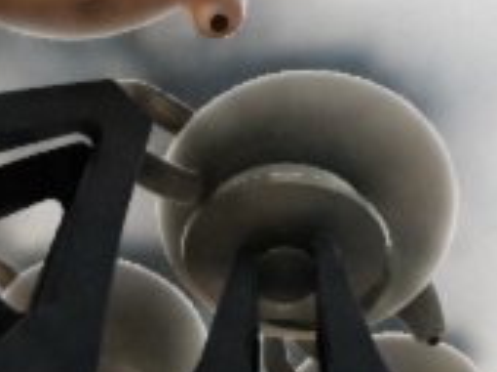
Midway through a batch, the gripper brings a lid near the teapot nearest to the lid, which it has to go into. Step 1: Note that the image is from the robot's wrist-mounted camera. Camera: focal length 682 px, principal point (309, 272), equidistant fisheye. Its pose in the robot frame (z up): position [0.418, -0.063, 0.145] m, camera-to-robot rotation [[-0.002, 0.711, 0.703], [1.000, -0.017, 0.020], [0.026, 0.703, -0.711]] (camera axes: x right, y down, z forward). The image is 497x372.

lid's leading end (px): (285, 223)
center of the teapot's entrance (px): (308, 276)
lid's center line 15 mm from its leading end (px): (285, 274)
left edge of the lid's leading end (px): (205, 225)
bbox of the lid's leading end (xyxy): [205, 161, 366, 275]
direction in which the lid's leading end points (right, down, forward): [-0.03, -0.76, 0.65]
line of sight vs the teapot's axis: 45°
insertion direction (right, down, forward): [-0.03, -0.70, 0.71]
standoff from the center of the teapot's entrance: 3 mm
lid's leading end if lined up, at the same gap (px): (308, 285)
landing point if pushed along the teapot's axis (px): (285, 214)
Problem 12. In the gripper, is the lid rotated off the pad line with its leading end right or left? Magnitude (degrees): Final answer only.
1° right
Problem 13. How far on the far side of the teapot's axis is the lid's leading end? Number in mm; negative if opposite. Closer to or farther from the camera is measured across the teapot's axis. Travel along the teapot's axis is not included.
-20
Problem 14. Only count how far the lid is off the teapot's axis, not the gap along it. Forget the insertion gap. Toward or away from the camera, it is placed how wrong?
Too much toward the camera
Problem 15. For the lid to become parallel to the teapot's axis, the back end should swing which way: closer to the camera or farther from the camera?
closer
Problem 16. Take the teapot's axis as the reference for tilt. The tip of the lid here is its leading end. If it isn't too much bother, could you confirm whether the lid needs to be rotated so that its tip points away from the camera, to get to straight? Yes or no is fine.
Yes
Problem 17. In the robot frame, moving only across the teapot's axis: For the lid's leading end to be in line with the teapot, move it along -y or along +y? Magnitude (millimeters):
5 mm +y
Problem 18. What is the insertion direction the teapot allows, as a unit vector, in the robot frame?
[0.00, 0.00, -1.00]
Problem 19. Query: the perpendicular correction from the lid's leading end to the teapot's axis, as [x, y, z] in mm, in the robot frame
[20.0, 5.2, 0.0]
